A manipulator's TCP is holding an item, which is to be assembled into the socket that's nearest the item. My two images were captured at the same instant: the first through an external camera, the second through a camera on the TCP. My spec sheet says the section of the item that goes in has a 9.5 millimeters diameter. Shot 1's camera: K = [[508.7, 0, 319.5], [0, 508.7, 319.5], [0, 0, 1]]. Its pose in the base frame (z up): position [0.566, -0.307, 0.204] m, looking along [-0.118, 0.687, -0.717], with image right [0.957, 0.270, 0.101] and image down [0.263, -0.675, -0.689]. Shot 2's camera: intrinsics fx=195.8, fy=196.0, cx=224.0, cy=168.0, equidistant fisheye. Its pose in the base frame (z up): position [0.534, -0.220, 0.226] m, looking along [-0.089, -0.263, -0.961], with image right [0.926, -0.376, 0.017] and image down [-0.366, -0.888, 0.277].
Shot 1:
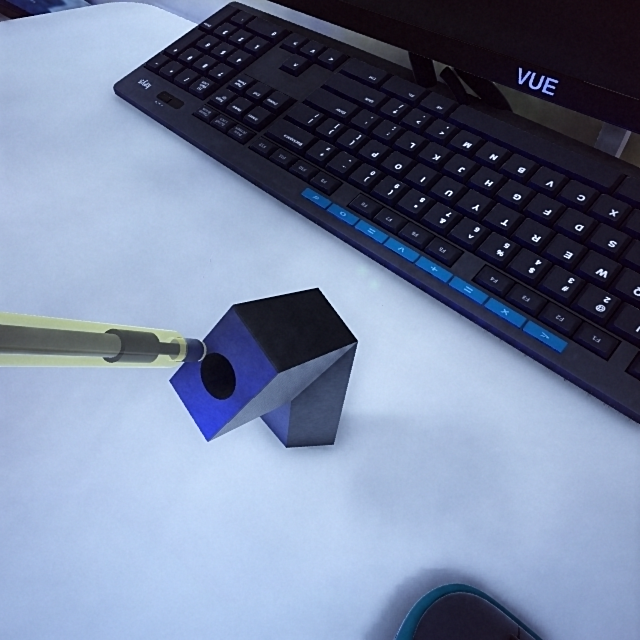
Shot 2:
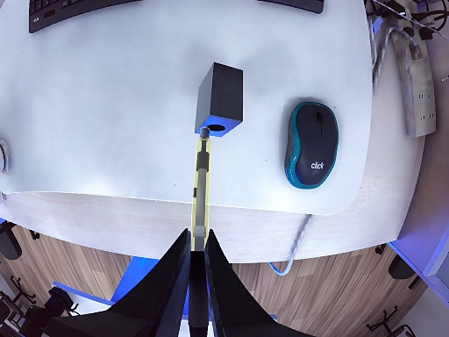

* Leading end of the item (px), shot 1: (197, 350)
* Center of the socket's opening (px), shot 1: (217, 376)
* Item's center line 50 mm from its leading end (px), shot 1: (34, 341)
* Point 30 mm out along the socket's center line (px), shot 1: (125, 409)
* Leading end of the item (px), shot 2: (204, 129)
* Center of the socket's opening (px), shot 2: (215, 128)
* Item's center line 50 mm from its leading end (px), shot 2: (200, 200)
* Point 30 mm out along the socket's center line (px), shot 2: (213, 170)
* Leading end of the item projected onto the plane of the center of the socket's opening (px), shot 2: (205, 125)
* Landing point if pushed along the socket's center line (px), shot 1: (205, 348)

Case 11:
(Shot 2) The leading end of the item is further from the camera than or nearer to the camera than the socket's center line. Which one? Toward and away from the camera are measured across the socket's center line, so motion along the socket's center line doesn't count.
Nearer

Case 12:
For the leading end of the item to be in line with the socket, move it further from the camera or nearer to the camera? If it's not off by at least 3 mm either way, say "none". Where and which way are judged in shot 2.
Further

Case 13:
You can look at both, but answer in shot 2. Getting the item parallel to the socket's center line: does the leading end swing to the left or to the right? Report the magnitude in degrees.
Right, 1 degree

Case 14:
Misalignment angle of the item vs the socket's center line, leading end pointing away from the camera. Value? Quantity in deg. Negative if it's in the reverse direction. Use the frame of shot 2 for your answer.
+18

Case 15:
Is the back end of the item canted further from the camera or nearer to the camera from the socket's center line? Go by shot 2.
Nearer
